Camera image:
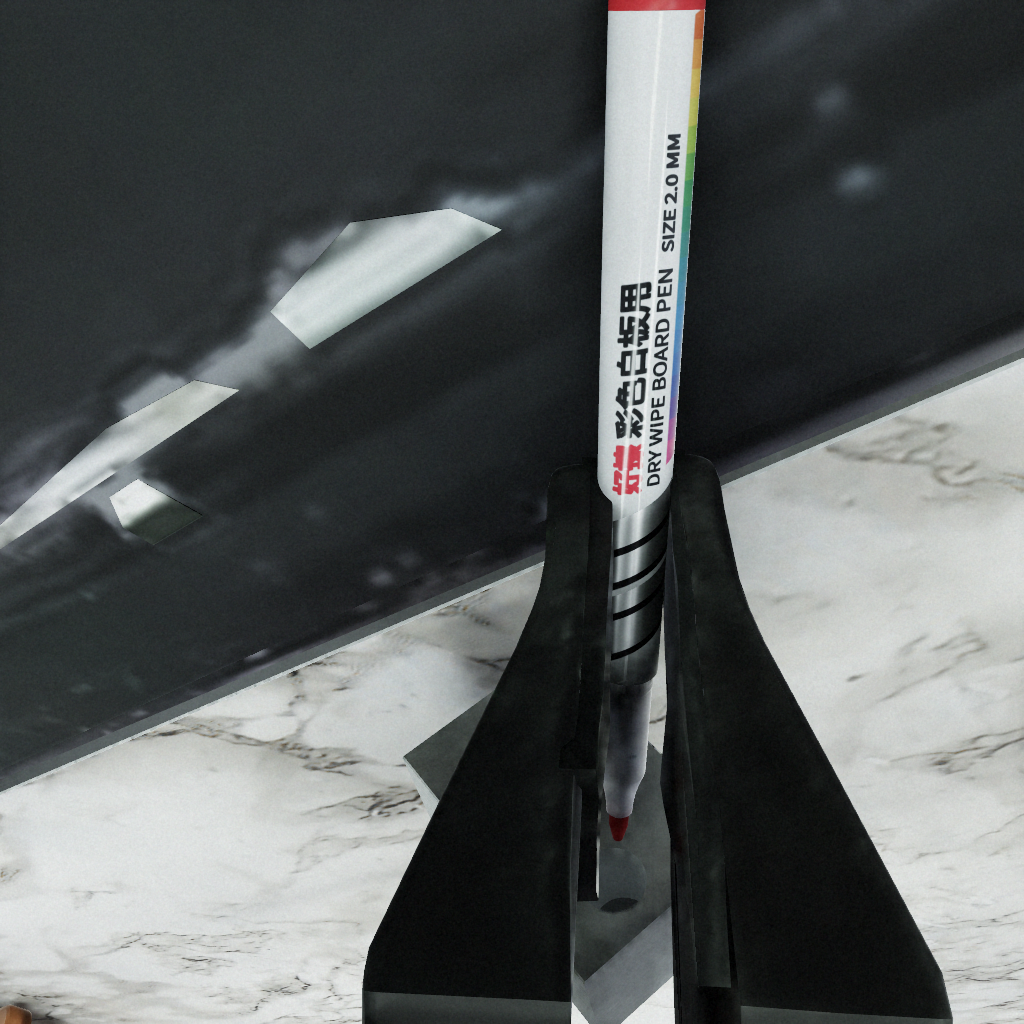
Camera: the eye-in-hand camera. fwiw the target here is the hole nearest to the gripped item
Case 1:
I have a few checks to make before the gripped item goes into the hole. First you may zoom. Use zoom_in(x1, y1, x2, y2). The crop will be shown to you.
zoom_in(470, 680, 790, 1000)
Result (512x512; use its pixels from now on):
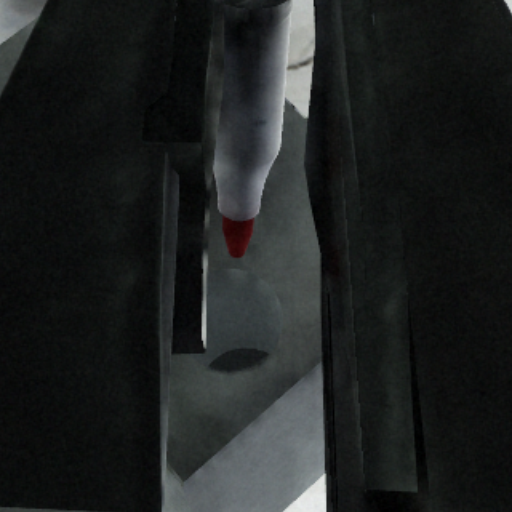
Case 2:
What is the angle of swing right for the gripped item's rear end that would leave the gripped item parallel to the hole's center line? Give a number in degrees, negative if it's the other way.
-11
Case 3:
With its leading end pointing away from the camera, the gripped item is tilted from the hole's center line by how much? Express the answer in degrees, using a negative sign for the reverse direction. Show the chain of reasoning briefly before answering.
If it were straight, the gripped item would be seen about 27° from end-on
It's seen about 45° from end-on
Its rear end leans 45 - 27 = 18° away from the camera, so its leading end points towards the camera
Answer: -18
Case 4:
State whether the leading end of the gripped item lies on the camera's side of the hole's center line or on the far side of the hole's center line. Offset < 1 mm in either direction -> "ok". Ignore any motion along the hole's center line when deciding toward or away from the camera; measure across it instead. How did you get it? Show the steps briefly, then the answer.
Leading end at (236, 255), hole at (229, 319)
Gap along the axis ≈ 15.4 mm
Pushed straight in, it lands at (249, 317)
Its miss has a component of 2.6 px towards the camera
Scale that way ≈ 8.38 px/mm
Offset = 2.6 / 8.38 = 0.3 mm
Answer: ok
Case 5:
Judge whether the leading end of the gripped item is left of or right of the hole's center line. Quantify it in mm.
right, 2.3 mm
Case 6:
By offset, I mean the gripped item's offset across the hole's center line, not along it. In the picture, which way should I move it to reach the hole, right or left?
left
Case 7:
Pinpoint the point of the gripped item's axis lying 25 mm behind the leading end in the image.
(244, 72)
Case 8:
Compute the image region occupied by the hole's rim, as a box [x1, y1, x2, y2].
[175, 268, 283, 372]
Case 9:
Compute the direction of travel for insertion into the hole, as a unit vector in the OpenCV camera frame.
[0.17, 0.70, 0.70]
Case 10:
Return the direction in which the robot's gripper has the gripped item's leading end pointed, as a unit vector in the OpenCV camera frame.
[0.01, 0.89, 0.45]
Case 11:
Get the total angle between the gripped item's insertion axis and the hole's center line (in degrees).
20°
